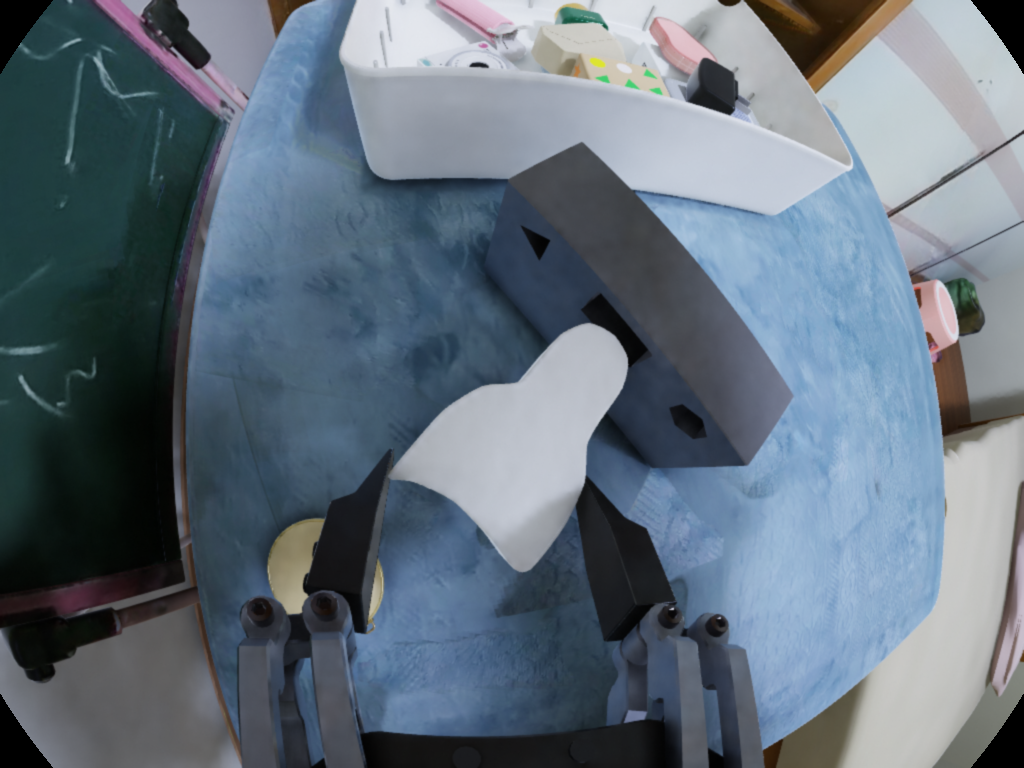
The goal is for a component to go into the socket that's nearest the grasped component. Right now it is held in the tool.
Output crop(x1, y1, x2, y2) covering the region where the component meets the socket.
crop(390, 220, 760, 590)
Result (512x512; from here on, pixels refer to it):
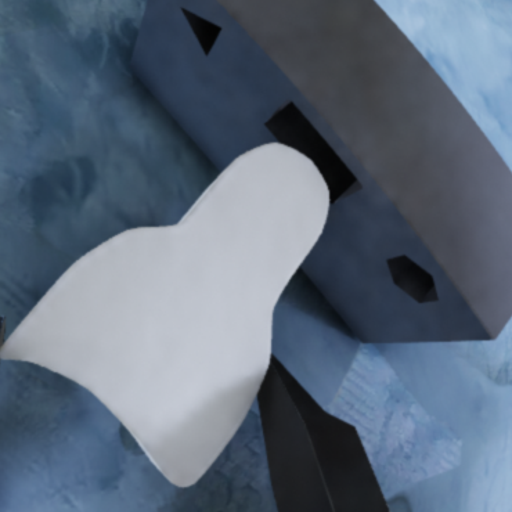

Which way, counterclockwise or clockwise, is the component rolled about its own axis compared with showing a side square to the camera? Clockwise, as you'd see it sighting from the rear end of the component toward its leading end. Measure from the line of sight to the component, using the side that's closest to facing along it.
clockwise

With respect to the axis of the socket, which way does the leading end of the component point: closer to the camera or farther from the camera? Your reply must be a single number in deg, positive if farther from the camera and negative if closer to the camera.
+2

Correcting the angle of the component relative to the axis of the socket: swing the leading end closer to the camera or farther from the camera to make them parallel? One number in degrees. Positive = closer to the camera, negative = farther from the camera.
+2

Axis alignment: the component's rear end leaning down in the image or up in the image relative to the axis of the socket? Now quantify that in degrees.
down, 8°

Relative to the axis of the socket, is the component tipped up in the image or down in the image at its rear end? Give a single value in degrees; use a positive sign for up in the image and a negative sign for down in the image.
-8
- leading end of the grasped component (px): [296, 168]
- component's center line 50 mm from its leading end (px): [182, 308]
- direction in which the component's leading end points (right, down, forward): [0.63, -0.72, 0.30]
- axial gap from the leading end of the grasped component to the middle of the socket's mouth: 6.8 mm
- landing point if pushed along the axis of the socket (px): [312, 154]
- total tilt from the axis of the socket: 9°
